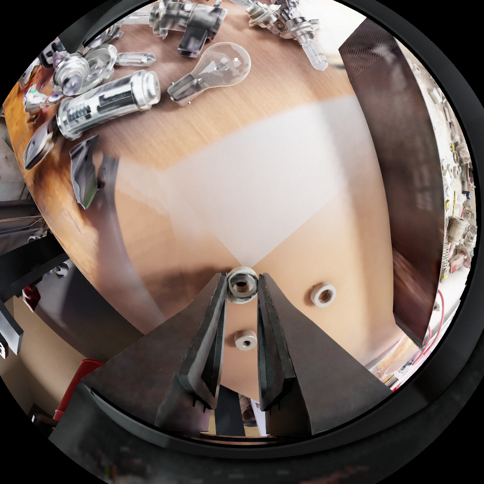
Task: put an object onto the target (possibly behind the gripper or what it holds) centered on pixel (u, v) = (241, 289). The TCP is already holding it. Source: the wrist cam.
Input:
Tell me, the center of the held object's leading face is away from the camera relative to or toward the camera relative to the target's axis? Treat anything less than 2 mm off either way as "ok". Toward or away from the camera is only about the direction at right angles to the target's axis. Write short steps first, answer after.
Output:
Leading end at [242, 280], target at [241, 289]
Gap along the axis ≈ 3.8 mm
Pushed straight on, it lands at [241, 277]
Its miss has a component of 11.0 px toward the camera
Scale that way ≈ 1.49 px/mm
Offset = 11.0 / 1.49 = 7.4 mm
So: Toward
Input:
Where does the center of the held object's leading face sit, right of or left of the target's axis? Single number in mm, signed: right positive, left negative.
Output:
+2.1
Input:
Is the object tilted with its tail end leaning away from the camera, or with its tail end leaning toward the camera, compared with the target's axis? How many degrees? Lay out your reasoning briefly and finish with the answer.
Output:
If it were straight, the object would be seen about 29° from end-on
It's seen about 22° from end-on
Its tail end leans 29 - 22 = 7° toward the camera, so its leading end points away from the camera
So: Toward, 7 degrees
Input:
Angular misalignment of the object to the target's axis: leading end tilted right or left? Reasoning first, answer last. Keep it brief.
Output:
Leading end at [242, 280]
10 mm back along its center line: [242, 288]
If it were straight, that would be at [245, 289]
The difference has a component of 2.7 px left
At about 1.97 px/mm, that's 2.7 / 1.97 = 1.4 mm
Its tail end leans asin(1.4 / 10) = 8° that way, so its leading end points right
So: Right
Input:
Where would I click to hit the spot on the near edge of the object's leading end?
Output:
[238, 266]
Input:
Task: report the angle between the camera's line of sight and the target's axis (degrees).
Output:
31 degrees
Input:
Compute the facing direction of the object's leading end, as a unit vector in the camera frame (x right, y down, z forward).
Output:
[0.03, -0.17, 0.98]
